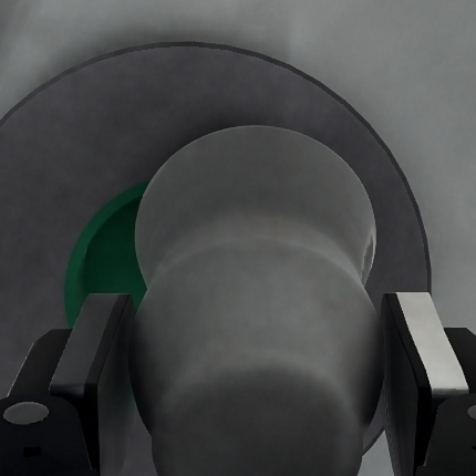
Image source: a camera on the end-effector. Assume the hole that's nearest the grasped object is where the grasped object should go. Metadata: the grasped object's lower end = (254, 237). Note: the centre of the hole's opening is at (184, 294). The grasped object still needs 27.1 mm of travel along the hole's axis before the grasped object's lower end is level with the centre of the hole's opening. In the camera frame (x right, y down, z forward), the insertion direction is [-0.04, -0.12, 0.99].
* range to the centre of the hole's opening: 23.5 cm

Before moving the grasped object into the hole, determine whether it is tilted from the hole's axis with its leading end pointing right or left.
right

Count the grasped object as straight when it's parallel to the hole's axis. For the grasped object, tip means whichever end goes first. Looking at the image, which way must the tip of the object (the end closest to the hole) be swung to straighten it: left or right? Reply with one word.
left
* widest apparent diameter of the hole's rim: 216 px
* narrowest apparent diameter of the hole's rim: 212 px
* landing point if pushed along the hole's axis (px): (243, 221)
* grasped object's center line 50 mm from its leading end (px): (256, 381)
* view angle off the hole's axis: 10 degrees
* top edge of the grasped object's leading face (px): (255, 124)

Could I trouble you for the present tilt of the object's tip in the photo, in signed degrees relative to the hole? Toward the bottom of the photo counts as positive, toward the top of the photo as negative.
-17°

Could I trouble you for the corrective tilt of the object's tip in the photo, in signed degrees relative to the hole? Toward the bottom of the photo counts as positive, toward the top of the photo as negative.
+17°

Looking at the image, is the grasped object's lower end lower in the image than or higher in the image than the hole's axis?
higher

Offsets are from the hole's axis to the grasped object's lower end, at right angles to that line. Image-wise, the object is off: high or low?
High
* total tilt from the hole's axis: 18 degrees
